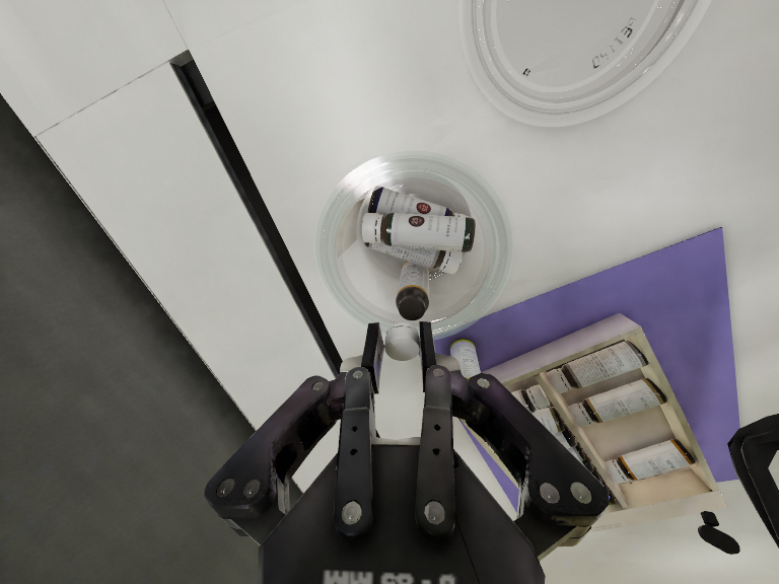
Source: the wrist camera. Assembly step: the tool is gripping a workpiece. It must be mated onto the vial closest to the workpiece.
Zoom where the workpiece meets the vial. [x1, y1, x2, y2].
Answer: [330, 270, 440, 380]
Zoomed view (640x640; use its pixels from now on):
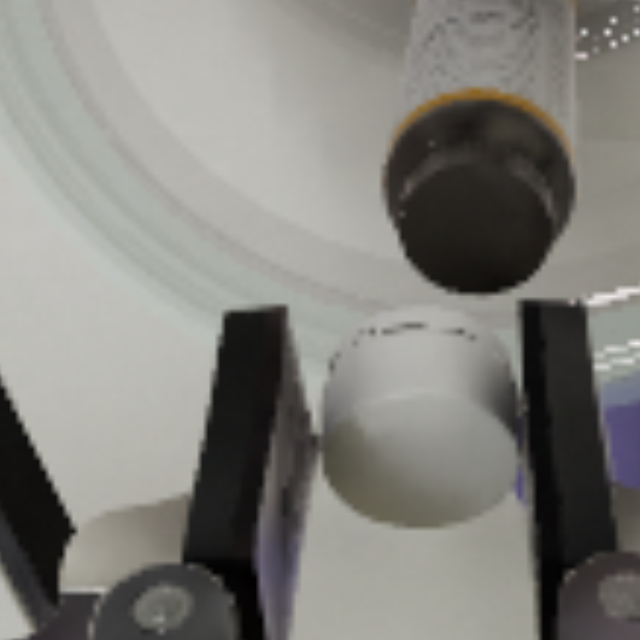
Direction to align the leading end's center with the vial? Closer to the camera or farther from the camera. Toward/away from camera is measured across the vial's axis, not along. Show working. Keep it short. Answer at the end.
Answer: Leading end at (420, 373), vial at (474, 231)
Gap along the axis ≈ 16.9 mm
Pushed straight on, it lands at (431, 292)
Its miss has a component of 65.7 px farther from the camera
Scale that way ≈ 7.11 px/mm
Offset = 65.7 / 7.11 = 9.2 mm
Answer: closer
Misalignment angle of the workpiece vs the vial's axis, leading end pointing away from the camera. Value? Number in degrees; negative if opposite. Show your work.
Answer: Leading end at (420, 373)
10 mm back along its center line: (420, 440)
If it were straight, that would be at (413, 429)
The difference has a component of 11.2 px farther from the camera
At about 7.49 px/mm, that's 11.2 / 7.49 = 1.5 mm
Its rear end leans asin(1.5 / 10) = 9° that way, so its leading end points closer to the camera
Answer: -9
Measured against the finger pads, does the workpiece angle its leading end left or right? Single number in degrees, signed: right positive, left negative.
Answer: -1
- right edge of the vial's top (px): (552, 240)
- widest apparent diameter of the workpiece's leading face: 184 px
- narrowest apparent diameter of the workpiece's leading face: 132 px
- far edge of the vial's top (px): (466, 296)
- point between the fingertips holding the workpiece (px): (419, 372)
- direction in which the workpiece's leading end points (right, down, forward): [0.03, -0.59, 0.81]
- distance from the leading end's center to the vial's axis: 10.2 mm
